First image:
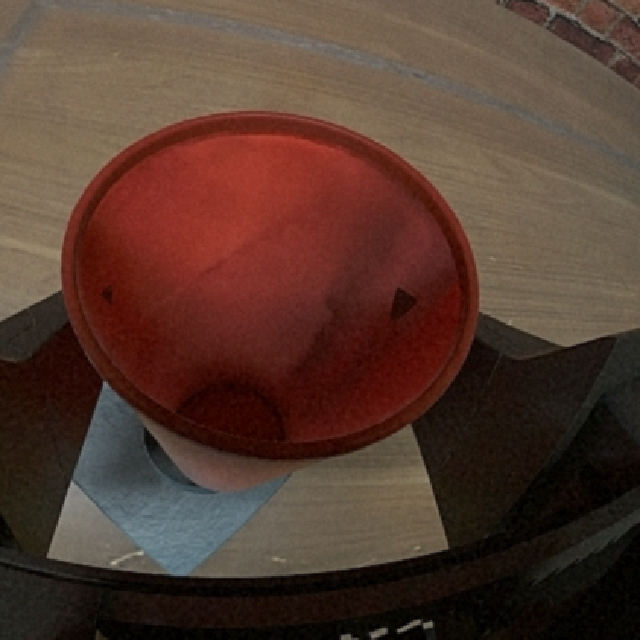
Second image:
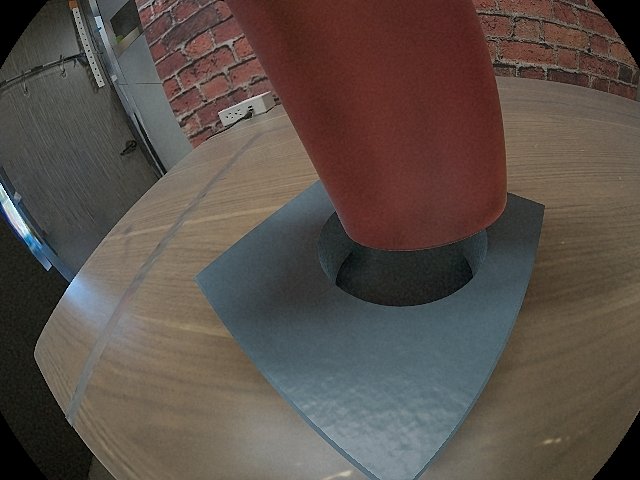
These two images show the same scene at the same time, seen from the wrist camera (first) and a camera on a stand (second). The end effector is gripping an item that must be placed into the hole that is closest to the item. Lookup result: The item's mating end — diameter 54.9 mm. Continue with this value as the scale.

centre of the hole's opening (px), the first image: x=207, y=434
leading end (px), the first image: x=227, y=436
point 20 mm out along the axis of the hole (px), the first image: x=214, y=435
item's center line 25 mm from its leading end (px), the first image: x=232, y=421
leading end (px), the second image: x=423, y=204
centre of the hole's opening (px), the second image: x=401, y=230
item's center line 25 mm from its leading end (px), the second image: x=402, y=123
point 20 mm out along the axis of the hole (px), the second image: x=396, y=177
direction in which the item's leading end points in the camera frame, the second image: [0.36, 0.84, 0.40]
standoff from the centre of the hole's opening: 9.5 mm
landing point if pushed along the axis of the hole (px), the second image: x=424, y=227
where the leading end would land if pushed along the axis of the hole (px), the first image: x=223, y=436

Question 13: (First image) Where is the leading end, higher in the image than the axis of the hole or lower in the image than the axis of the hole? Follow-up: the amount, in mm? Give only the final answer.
lower, 0.9 mm

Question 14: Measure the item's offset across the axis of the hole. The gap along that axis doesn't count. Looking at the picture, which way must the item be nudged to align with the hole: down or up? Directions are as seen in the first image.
Up

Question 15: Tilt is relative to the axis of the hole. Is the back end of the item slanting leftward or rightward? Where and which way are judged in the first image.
It slants leftward.

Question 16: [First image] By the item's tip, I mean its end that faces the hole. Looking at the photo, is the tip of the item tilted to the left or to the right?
To the right.

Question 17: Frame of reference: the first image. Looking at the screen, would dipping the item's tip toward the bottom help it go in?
No

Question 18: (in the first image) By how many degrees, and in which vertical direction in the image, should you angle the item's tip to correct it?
16° up
